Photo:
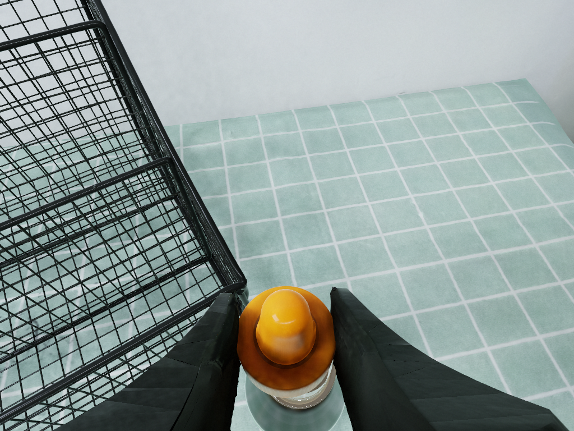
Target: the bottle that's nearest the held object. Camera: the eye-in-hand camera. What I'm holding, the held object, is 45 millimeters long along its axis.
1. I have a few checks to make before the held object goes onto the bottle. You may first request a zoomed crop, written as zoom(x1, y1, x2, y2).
zoom(180, 240, 360, 420)
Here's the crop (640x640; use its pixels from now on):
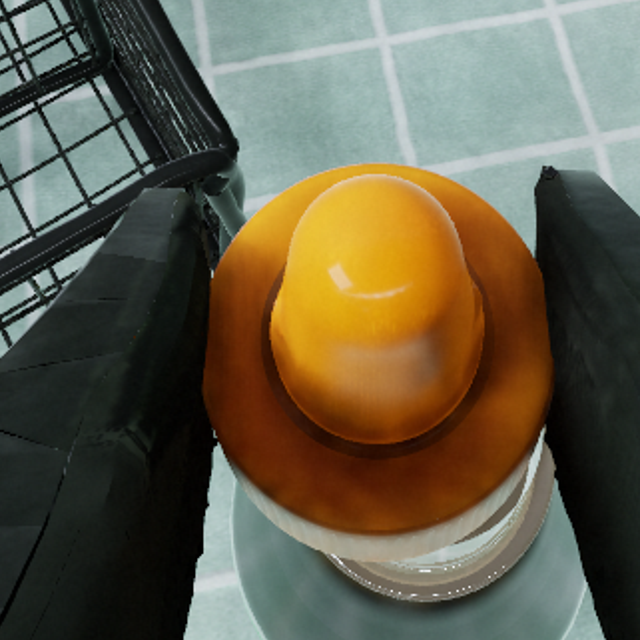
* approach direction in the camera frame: [0.00, 0.56, 0.83]
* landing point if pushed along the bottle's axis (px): (377, 446)
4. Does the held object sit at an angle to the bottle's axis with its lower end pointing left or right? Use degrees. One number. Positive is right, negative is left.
0
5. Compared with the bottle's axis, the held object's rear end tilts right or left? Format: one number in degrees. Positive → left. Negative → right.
0
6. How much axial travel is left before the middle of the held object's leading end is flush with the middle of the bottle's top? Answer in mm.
Unclear from nearly end-on: about 20 to 37 mm. A look from the side would settle it.
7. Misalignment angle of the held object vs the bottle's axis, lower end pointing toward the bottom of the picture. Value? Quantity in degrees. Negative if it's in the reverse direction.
-3
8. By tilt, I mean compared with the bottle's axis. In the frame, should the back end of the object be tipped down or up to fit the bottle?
up
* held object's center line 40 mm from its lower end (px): (375, 259)
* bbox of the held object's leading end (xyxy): [212, 212, 544, 561]
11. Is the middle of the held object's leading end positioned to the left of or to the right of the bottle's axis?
left
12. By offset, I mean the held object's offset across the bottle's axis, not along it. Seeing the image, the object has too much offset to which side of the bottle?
The left
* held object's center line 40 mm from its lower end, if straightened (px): (380, 230)
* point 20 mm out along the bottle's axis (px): (429, 404)
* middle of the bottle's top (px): (423, 442)
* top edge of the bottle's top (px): (421, 330)
